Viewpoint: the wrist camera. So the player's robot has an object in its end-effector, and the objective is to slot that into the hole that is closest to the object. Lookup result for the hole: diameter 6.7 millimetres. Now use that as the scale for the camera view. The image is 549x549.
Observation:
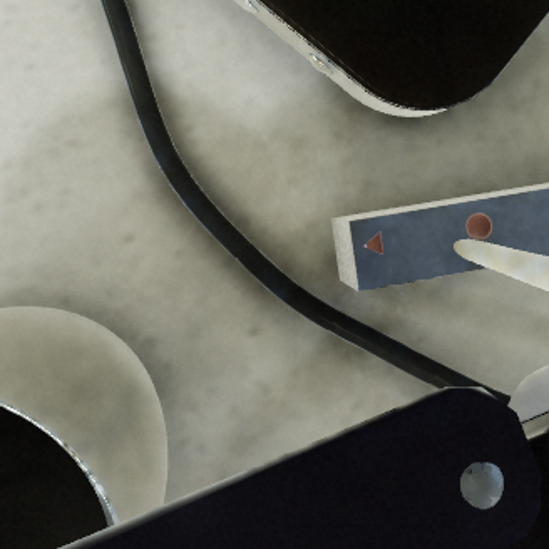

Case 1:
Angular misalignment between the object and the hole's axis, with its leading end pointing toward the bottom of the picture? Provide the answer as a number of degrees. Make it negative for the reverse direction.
-1
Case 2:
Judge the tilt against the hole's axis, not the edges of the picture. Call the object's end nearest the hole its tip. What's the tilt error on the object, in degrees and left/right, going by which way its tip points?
2° right
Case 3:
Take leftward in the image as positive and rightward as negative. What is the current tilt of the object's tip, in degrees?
-2°
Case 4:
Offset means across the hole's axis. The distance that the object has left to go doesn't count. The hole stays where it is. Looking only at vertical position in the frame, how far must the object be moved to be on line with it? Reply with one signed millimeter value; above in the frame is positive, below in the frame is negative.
+5 mm
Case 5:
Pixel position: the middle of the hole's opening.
[479, 226]
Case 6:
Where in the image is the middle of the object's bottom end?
[457, 245]
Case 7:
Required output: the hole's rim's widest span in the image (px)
24
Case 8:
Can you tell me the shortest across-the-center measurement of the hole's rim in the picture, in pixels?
23
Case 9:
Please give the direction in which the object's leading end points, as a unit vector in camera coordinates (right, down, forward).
[-0.19, 0.11, 0.97]
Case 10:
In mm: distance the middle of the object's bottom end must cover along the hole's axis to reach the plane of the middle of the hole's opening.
Unclear when looking along the axis: roughly 0 to 19 mm. A look from the side would help.
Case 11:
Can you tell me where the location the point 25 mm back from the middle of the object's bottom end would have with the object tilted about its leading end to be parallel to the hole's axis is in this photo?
[477, 249]
